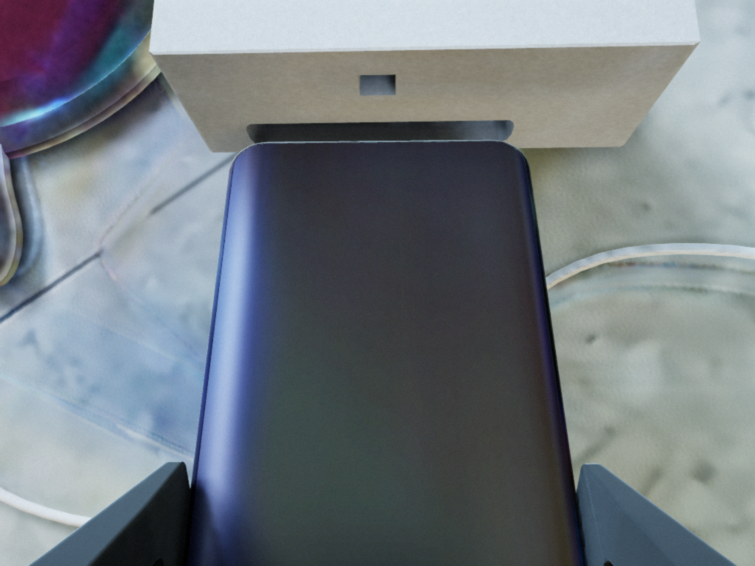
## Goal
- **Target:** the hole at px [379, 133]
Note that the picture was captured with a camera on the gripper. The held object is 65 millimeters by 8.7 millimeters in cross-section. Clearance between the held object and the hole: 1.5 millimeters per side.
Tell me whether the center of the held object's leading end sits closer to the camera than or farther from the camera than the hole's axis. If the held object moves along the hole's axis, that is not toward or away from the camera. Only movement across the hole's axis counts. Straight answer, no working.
Closer
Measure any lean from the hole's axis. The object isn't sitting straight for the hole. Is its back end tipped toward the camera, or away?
Toward
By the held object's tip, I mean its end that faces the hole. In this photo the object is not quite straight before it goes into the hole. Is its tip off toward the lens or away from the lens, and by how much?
Away from the lens, 12°
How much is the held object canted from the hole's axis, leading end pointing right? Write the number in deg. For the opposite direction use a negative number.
0
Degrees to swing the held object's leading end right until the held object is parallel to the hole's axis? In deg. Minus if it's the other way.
0
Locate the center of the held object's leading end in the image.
(379, 148)
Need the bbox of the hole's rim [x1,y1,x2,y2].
[243, 120, 516, 145]
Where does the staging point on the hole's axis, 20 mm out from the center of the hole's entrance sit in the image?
(379, 206)
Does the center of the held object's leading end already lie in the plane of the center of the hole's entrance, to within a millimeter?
No
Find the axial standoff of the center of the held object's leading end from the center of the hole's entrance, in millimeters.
13.9 mm
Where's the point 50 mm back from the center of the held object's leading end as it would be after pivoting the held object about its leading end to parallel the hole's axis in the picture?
(379, 373)
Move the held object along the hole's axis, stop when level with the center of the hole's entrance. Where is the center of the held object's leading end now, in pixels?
(379, 92)
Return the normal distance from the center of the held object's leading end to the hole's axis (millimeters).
19.1 mm
